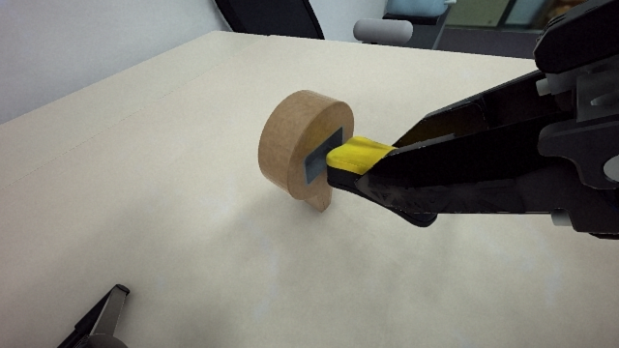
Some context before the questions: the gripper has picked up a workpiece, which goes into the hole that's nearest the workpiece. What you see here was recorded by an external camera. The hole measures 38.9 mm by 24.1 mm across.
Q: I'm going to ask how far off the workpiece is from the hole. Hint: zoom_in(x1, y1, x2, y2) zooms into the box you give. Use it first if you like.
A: zoom_in(300, 120, 410, 230)
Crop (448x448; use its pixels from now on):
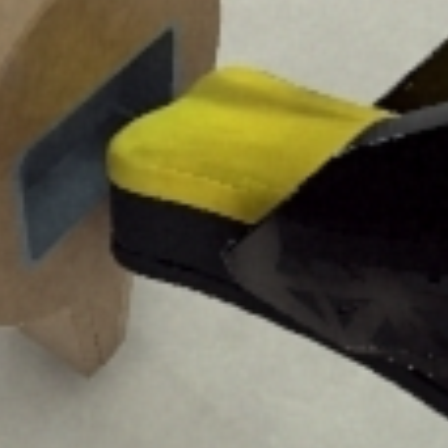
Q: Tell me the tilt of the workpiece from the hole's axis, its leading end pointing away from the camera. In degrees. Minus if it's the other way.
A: +9
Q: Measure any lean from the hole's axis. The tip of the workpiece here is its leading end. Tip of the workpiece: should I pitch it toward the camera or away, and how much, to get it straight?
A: Toward, 9°
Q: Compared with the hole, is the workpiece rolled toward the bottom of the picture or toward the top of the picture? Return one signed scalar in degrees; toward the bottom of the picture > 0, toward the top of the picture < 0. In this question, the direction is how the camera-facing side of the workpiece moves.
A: -11
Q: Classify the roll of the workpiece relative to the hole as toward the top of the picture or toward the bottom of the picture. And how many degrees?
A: Up, 11°
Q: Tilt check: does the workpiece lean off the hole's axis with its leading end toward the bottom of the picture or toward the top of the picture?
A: Down
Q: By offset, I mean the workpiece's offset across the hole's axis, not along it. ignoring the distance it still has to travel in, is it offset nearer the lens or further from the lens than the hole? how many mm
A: further from the lens, 12.6 mm
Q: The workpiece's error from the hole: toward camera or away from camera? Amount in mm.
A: Away from camera, 12.6 mm.
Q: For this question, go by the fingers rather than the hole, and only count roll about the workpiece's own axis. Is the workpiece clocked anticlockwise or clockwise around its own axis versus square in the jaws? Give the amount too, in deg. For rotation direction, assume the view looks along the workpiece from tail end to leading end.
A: Clockwise, 3°
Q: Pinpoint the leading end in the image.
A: x=160, y=156
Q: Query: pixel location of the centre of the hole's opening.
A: x=103, y=144
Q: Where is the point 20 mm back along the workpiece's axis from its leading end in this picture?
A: x=263, y=191
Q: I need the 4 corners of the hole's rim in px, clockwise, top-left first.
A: x=16, y=161, x=176, y=21, x=170, y=131, x=31, y=266
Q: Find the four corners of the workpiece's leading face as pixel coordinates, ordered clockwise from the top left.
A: x=96, y=136, x=213, y=62, x=211, y=171, x=104, y=252
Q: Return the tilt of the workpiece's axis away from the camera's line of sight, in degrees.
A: 59°
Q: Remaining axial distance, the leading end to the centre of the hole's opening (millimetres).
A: 4.3 mm
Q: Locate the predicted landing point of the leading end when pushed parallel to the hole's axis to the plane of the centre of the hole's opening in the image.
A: x=139, y=145
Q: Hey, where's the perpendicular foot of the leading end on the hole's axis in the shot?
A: x=125, y=155
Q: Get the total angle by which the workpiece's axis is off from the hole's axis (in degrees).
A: 11°
